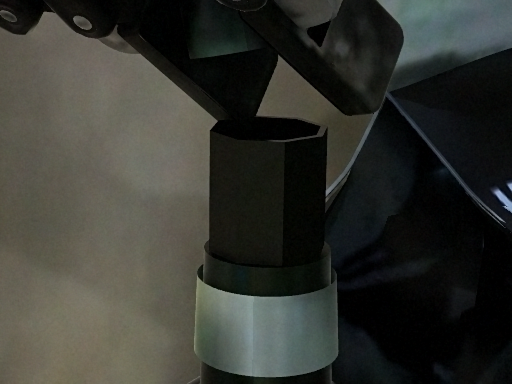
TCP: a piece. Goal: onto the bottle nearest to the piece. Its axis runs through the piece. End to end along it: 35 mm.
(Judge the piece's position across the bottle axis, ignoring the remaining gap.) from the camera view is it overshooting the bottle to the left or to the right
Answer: to the left

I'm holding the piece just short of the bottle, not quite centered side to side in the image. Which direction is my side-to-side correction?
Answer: Rightward.

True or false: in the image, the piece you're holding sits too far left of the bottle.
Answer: True

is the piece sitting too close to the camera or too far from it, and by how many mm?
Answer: too close to the camera, 3.0 mm

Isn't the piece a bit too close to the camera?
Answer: Yes

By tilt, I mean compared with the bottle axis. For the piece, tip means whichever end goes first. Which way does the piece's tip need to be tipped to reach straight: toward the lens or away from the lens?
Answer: Away from the lens, by 7°.

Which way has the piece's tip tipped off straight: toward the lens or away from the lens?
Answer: Toward the lens, by 7°.

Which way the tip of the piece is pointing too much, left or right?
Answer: It points too much to the right.

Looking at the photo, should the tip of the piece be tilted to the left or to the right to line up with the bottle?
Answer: To the left.
